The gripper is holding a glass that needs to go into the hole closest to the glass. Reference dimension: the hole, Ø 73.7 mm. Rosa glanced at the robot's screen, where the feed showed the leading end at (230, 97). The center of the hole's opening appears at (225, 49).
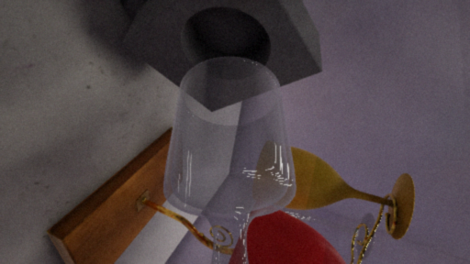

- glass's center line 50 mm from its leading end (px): (230, 162)
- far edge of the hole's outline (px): (221, 78)
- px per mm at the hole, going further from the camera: 0.9
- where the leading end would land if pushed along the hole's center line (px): (238, 42)
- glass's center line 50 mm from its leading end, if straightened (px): (220, 165)

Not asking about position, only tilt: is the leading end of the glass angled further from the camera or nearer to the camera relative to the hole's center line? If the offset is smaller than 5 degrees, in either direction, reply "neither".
further

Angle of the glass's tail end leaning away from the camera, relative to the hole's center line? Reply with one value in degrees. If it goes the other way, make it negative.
-6

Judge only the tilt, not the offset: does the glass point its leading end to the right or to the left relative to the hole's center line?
left

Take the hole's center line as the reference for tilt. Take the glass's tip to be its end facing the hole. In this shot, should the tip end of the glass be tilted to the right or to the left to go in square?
It should be tilted to the right.

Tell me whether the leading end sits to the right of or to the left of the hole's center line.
right

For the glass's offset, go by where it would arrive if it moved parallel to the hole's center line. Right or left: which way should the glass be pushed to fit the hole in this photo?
It should be pushed to the left.

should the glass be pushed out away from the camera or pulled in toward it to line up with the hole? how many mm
pushed out away from the camera, 9.2 mm

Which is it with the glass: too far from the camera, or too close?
Too close to the camera, 9.2 mm.
